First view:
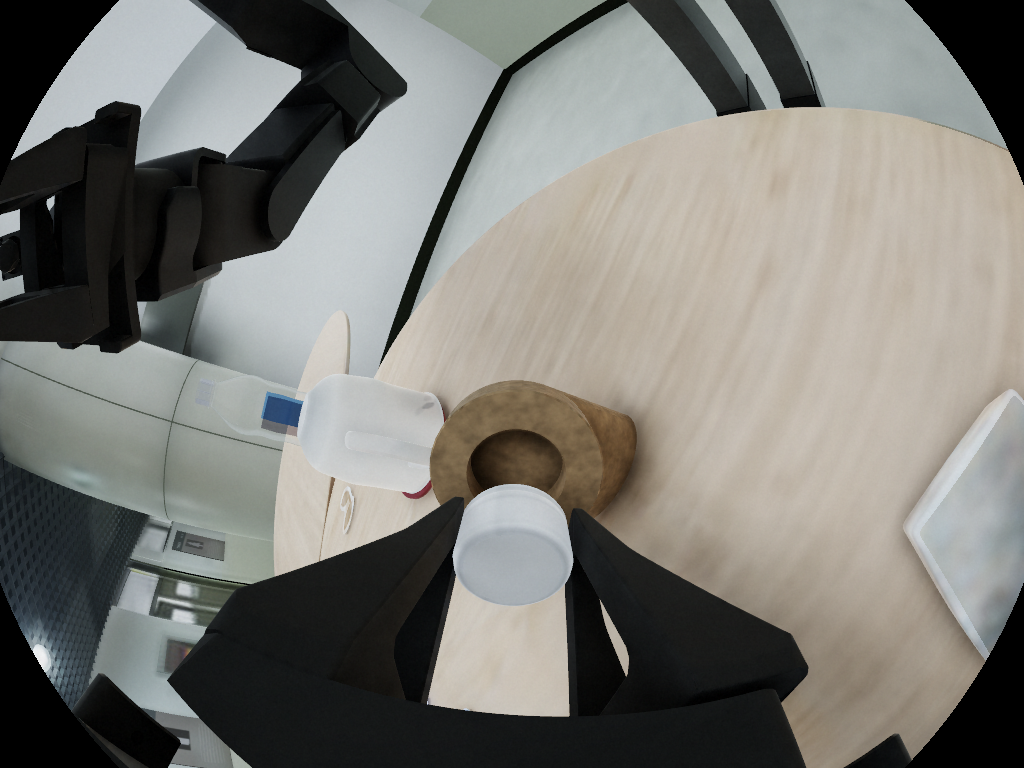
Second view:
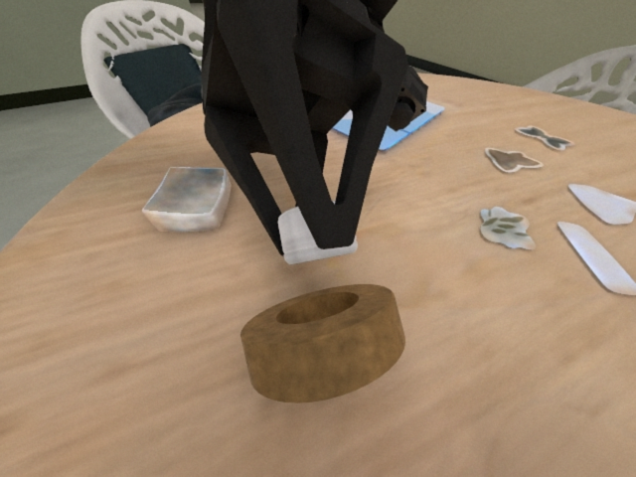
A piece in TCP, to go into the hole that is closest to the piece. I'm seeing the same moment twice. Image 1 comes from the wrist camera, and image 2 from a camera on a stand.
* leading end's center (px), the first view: [513, 523]
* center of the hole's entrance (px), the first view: [516, 476]
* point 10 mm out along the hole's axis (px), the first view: [515, 489]
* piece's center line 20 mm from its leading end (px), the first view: [512, 567]
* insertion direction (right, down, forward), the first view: [0.02, -0.20, 0.98]
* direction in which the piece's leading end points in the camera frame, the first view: [0.02, -0.27, 0.96]
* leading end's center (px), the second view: [322, 258]
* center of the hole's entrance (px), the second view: [317, 305]
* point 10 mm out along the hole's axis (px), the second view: [311, 282]
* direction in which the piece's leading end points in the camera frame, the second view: [0.18, 0.98, -0.09]
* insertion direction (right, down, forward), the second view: [0.24, 0.97, -0.04]
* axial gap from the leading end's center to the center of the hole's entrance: 18.1 mm
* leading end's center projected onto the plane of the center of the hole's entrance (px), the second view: [332, 299]
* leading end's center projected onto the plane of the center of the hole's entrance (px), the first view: [514, 496]
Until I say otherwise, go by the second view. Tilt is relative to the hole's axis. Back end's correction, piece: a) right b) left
b
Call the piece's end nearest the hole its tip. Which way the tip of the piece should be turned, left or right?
It should be turned to the right.
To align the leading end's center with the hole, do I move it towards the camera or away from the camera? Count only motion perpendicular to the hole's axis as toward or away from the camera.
towards
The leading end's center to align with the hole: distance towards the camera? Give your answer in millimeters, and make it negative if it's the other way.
+4.4
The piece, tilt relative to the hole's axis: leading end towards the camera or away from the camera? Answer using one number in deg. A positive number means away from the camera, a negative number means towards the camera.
-3
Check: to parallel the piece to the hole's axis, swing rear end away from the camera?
no
